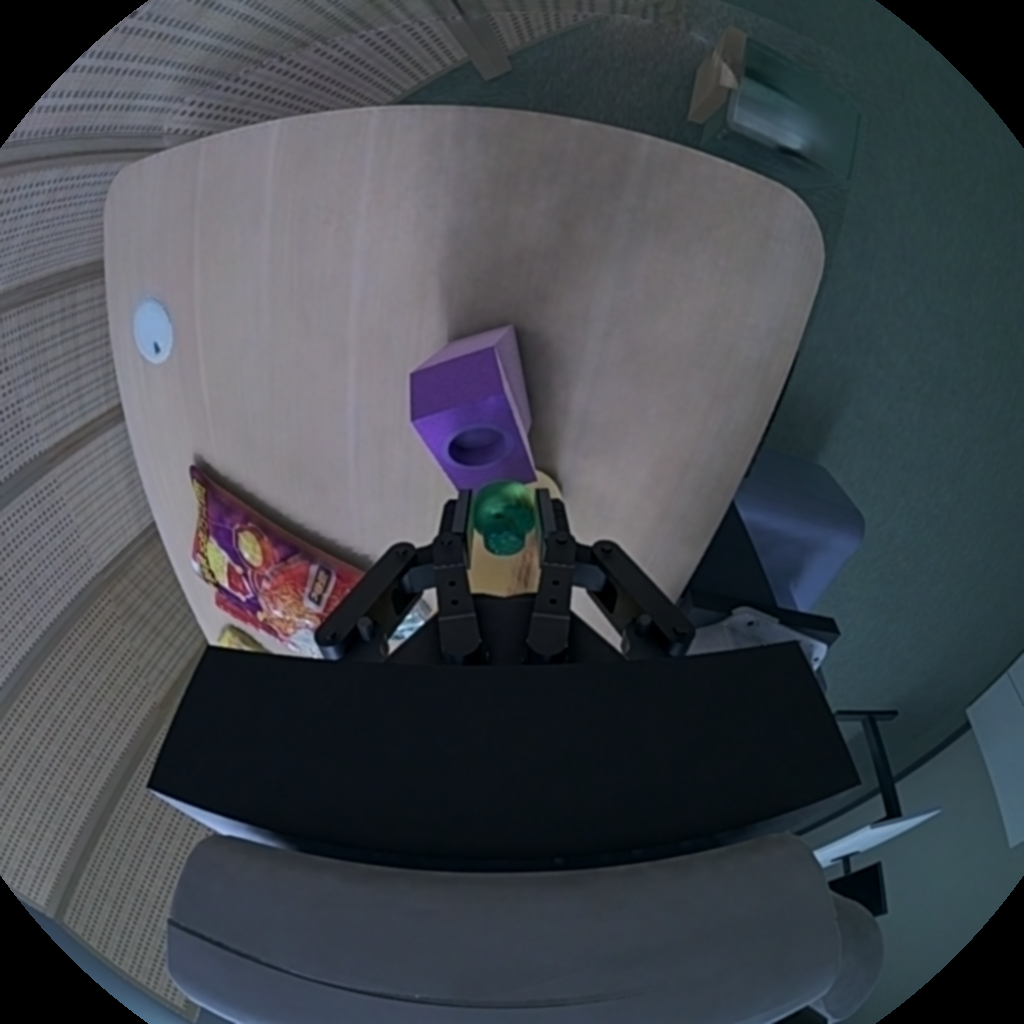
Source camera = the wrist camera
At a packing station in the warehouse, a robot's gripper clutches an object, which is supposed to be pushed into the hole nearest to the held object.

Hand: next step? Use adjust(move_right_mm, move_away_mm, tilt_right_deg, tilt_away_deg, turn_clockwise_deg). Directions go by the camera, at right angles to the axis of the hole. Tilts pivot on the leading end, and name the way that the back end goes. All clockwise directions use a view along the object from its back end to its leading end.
adjust(-9.1, -0.6, 7, 11, 0)
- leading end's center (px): [503, 500]
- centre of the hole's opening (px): [477, 448]
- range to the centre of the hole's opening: 24.7 cm
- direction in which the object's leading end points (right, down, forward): [-0.03, -0.76, 0.65]
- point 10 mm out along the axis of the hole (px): [480, 461]
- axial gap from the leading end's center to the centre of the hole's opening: 3.70 cm
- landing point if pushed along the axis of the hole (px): [493, 445]
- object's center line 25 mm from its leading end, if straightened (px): [511, 543]
